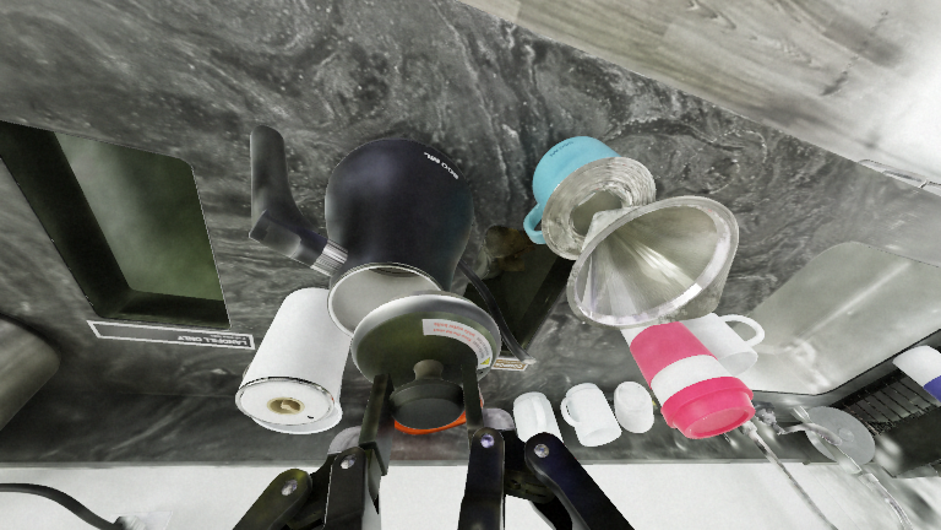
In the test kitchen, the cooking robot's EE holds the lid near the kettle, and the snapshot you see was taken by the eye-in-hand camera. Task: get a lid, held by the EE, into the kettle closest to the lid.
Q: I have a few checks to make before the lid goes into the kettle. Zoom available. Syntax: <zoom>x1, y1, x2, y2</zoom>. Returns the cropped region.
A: <zoom>290, 200, 590, 500</zoom>
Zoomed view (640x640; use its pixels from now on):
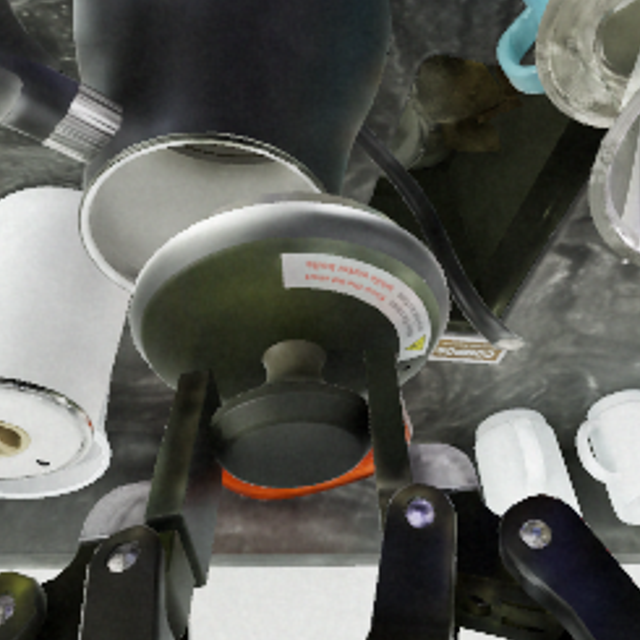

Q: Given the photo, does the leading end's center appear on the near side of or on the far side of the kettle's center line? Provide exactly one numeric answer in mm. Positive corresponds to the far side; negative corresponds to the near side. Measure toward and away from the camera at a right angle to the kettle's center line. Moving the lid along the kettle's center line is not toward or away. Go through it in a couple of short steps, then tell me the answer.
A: Leading end at (294, 283), kettle at (211, 235)
Gap along the axis ≈ 34.0 mm
Pushed straight in, it lands at (294, 198)
Its miss has a component of 41.1 px to the near side
Scale that way ≈ 2.25 px/mm
Offset = 41.1 / 2.25 = 18.3 mm
Final answer: -18.3

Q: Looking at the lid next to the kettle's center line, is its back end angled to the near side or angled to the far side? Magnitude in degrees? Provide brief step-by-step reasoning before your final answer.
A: If it were straight, the lid would be seen about 50° from end-on
It's seen about 50° from end-on
Its back end leans 50 - 50 = 0°
Final answer: 0°

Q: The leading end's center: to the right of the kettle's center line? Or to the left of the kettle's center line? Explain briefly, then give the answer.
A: Leading end at (294, 283), kettle at (211, 235)
Gap along the axis ≈ 34.0 mm
Pushed straight in, it lands at (294, 198)
Its miss has a component of 80.4 px right
Scale that way ≈ 3.19 px/mm
Offset = 80.4 / 3.19 = 25.2 mm
Final answer: right

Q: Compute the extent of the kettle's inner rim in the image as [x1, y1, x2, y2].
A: [86, 144, 328, 308]

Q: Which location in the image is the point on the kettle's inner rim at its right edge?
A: (328, 240)

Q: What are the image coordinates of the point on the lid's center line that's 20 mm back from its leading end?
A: (294, 346)

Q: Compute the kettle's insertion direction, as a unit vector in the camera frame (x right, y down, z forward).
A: [-0.11, -0.61, 0.78]

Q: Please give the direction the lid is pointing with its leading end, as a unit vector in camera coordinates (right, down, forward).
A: [-0.10, -0.62, 0.78]

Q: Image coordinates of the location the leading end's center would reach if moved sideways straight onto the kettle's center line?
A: (199, 323)

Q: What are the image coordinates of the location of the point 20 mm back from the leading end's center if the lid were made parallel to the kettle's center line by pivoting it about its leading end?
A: (295, 346)

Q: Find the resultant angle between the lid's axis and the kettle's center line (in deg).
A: 0
